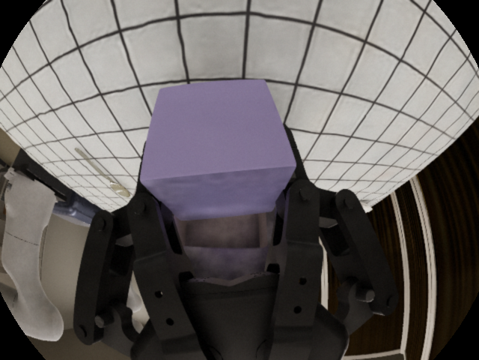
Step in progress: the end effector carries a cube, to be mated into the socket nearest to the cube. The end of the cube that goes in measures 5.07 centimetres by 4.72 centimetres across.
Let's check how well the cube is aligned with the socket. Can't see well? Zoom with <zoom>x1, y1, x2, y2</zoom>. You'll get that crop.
<zoom>100, 60, 320, 280</zoom>
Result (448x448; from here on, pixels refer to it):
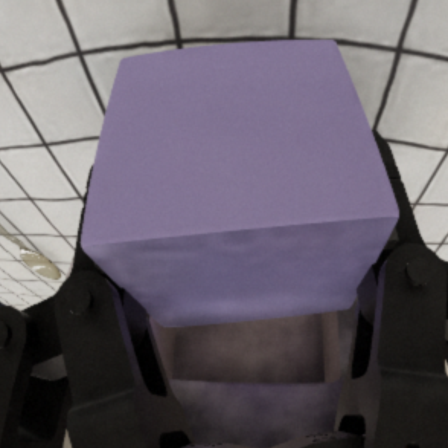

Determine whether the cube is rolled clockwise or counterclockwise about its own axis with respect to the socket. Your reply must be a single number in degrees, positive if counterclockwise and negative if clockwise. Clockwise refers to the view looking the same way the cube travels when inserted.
7

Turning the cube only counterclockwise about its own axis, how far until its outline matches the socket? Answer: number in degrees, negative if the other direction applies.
-7

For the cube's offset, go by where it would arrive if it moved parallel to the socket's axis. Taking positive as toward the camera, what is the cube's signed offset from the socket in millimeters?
-13.7 mm

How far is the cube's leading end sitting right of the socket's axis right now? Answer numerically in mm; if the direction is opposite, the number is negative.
3.9

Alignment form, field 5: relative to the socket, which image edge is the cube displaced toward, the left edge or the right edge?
Right edge

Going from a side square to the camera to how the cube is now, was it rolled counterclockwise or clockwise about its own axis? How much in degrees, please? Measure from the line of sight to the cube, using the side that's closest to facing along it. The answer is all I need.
1° clockwise

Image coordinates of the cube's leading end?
(248, 242)

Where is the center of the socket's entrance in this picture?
(242, 294)

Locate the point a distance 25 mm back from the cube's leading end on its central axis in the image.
(243, 191)

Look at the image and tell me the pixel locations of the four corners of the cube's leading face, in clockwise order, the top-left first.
(165, 185), (321, 171), (350, 310), (162, 329)

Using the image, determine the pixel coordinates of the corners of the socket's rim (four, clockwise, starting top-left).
(163, 217), (331, 219), (340, 382), (143, 377)

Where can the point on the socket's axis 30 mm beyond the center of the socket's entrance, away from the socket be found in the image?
(232, 245)

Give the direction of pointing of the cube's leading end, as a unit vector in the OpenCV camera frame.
[-0.03, 0.46, 0.89]

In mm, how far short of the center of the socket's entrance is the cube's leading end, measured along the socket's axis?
4.1 mm

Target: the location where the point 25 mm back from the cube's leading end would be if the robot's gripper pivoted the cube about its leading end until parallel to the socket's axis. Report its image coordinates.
(243, 192)

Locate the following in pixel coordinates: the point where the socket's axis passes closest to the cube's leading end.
(241, 289)

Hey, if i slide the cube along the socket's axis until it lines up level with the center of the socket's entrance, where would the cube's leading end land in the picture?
(249, 248)

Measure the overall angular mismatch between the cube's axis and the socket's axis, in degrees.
0
